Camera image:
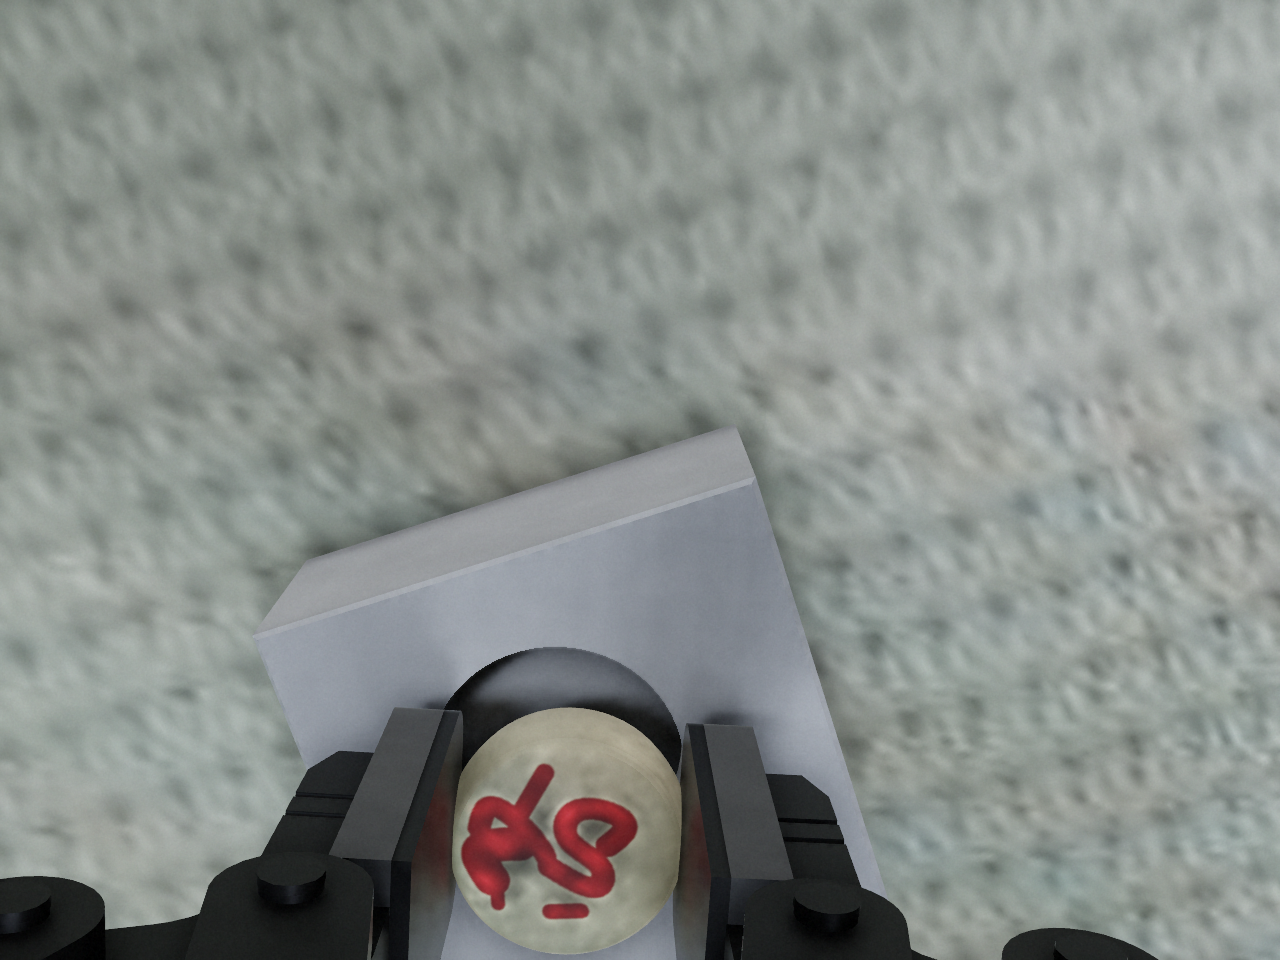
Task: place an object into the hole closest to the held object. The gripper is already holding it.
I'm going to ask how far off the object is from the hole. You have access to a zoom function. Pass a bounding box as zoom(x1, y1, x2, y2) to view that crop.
zoom(330, 380, 910, 960)
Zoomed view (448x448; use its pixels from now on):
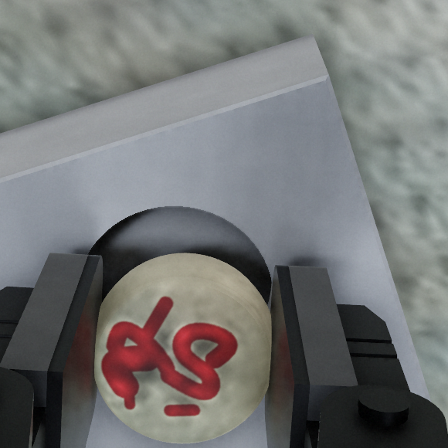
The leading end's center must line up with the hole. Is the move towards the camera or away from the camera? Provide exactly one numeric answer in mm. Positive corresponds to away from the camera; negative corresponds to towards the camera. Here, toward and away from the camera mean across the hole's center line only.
-4.3
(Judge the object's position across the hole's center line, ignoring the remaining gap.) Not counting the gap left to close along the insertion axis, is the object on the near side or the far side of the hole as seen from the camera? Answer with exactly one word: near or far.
far
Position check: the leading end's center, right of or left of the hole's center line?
Right
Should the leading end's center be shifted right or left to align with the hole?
Left
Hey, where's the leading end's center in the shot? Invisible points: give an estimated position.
(185, 329)
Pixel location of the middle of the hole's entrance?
(174, 299)
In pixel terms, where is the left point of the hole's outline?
(76, 291)
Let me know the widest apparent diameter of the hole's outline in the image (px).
197 px
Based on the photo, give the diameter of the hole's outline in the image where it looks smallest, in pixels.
182 px
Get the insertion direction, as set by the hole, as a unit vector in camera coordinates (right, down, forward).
[-0.01, -0.23, 0.97]
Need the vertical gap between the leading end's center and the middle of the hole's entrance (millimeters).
0.2 mm
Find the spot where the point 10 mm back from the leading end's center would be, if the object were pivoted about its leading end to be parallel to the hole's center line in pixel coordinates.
(182, 363)
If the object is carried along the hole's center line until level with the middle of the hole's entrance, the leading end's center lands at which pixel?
(185, 329)
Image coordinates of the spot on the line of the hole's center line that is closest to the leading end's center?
(174, 300)
